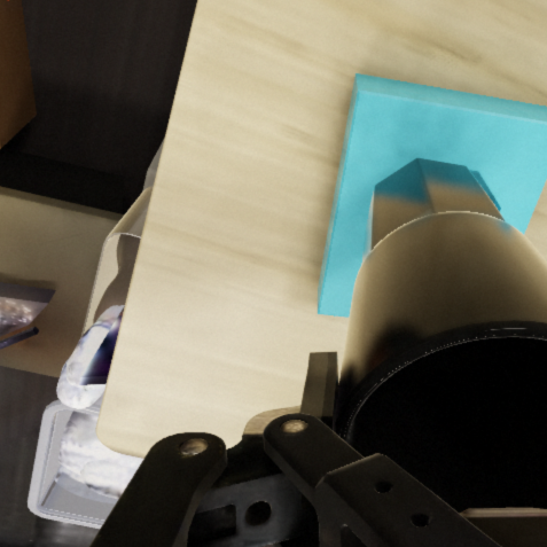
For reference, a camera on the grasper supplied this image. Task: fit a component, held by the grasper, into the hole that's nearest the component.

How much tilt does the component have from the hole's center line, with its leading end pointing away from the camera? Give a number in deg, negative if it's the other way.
+4
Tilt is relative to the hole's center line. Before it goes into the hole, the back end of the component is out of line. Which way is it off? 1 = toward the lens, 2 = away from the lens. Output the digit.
1
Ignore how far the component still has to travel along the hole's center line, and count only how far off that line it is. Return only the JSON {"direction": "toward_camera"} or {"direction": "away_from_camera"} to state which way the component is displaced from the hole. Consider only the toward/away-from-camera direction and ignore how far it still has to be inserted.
{"direction": "toward_camera"}
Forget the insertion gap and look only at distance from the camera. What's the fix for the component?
Move it away from the camera.
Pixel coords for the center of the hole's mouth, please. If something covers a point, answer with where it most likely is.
[437, 221]
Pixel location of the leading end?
[426, 216]
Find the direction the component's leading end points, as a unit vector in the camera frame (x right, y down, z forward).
[-0.02, -0.55, 0.83]
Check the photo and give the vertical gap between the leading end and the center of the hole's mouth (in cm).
2.76 cm
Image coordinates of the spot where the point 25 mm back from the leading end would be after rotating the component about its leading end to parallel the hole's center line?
[435, 248]
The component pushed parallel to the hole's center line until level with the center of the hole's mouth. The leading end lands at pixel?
[418, 186]
